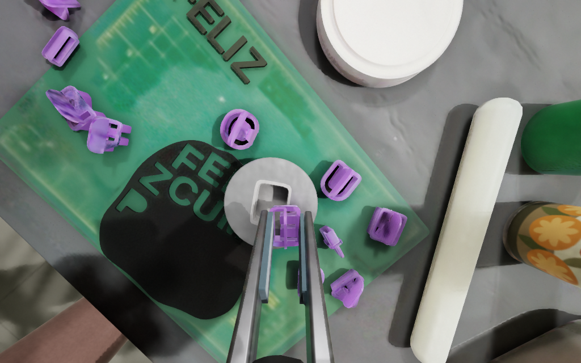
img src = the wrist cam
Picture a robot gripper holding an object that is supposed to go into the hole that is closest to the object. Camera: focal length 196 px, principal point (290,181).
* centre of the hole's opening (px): (271,204)
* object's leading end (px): (285,221)
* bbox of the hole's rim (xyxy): [251, 182, 290, 226]
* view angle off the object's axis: 19 deg
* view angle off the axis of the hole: 14 deg
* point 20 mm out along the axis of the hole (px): (268,211)
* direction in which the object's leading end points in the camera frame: [-0.01, -0.13, 0.99]

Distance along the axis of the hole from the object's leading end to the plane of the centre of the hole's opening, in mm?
Can't tell exactly when looking along the axis: about 0 to 13 mm. A look from the side would settle it.
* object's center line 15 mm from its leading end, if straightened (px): (285,228)
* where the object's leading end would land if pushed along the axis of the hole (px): (285,219)
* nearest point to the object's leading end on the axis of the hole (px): (270,205)

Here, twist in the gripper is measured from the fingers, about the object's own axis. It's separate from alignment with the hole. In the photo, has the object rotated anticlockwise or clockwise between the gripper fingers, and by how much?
It has rotated 3° anticlockwise between the fingers.

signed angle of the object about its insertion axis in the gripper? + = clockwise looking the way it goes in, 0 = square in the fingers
-3°

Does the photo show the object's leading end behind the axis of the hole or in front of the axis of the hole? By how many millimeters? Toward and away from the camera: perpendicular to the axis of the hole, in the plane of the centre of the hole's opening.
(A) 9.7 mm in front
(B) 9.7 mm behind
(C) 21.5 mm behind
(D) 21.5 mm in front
B

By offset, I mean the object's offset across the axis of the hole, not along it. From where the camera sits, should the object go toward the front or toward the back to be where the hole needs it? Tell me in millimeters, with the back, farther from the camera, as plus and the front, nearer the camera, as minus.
-9.7 mm

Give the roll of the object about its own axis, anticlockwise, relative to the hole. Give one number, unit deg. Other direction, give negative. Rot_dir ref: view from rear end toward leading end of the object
11

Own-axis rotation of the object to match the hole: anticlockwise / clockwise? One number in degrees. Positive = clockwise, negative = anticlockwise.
11

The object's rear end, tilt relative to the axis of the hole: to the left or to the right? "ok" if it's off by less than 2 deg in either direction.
ok

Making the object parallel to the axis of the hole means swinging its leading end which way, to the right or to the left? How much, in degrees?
1 deg left
